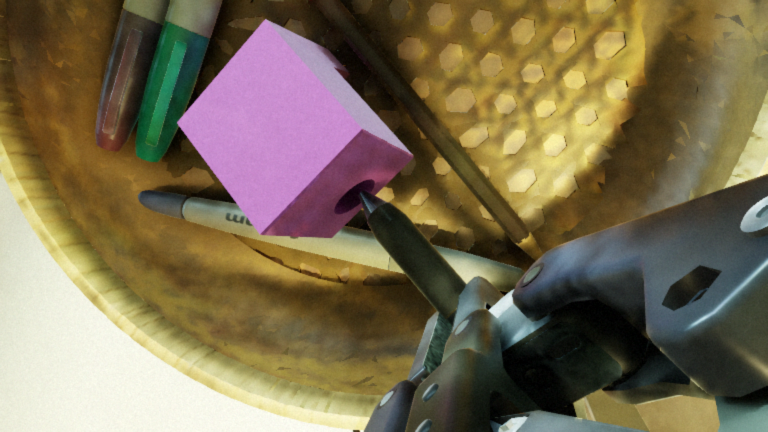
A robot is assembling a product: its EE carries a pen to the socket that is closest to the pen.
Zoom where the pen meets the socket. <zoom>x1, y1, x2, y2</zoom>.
<zoom>320, 110, 480, 270</zoom>
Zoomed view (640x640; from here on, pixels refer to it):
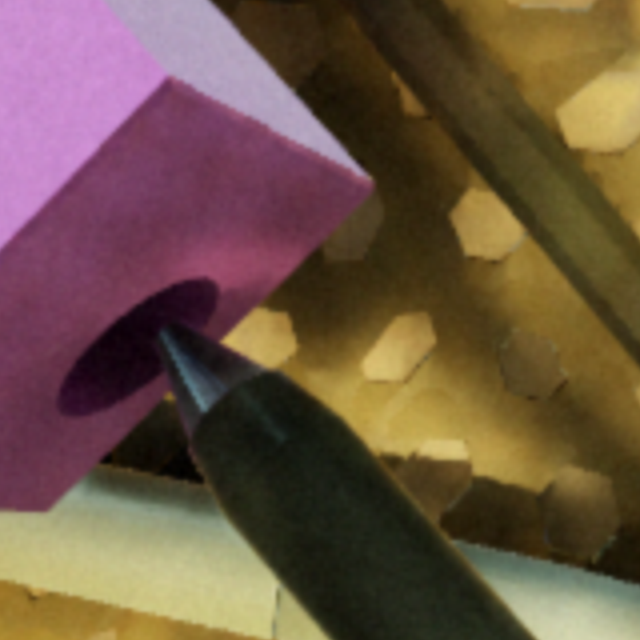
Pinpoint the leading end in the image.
(165, 330)
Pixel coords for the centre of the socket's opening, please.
(139, 348)
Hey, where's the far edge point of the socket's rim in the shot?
(160, 373)
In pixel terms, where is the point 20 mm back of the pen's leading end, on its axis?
(337, 531)
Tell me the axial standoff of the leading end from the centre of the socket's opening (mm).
0.3 mm
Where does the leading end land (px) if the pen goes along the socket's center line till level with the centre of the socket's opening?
(163, 327)
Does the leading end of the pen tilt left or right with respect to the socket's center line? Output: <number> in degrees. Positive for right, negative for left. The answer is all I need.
0
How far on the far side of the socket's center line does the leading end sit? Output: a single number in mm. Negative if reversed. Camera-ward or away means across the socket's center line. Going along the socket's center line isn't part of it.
-0.2
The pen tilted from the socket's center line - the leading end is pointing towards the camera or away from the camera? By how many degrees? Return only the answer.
0°
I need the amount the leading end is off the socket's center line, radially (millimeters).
2.4 mm
